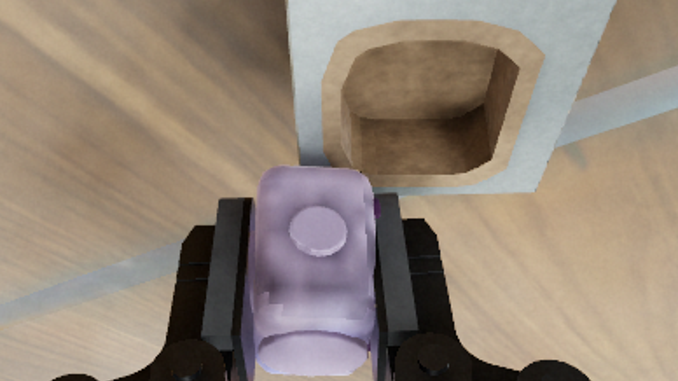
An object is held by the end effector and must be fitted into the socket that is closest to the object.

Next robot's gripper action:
Shift the object 22.6 mm right and 21.8 mm toward the camera. Then guide it straight in.

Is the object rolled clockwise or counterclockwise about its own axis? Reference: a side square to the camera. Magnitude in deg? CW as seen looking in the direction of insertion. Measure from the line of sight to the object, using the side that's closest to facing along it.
4 degrees clockwise

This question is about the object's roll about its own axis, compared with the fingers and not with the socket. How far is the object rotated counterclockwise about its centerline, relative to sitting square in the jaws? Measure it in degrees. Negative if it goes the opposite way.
-6

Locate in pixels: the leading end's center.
[310, 203]

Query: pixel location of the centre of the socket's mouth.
[423, 116]

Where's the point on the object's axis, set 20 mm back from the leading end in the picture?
[312, 289]

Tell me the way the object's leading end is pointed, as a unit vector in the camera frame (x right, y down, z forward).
[-0.01, -0.87, 0.50]

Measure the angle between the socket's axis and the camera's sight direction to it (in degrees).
52

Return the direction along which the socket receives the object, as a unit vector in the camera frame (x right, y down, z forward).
[-0.01, -0.88, 0.47]

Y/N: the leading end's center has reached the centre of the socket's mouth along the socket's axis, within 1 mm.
no

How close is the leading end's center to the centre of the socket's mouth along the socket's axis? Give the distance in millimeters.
4.0 mm

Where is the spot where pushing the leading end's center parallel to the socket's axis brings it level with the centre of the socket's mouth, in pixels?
[310, 187]

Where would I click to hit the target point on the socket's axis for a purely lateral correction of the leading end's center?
[425, 134]
